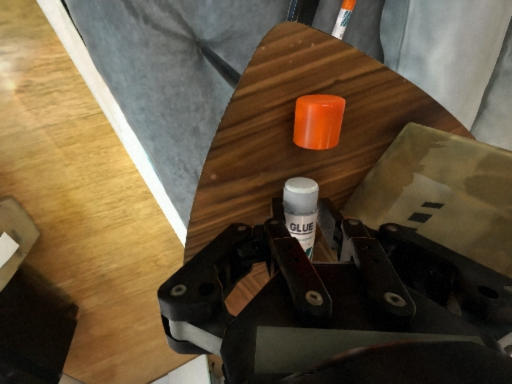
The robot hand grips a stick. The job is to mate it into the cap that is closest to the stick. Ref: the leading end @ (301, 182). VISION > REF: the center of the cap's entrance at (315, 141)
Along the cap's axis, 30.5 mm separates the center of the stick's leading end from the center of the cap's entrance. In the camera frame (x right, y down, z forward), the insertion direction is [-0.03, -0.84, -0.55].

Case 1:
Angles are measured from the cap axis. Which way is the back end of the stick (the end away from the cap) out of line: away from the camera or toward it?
Toward it

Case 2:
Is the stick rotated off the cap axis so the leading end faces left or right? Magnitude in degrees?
Left, 1°
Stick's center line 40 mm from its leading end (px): (297, 229)
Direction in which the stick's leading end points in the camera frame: [-0.02, -0.91, -0.42]
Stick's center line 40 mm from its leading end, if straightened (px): (297, 225)
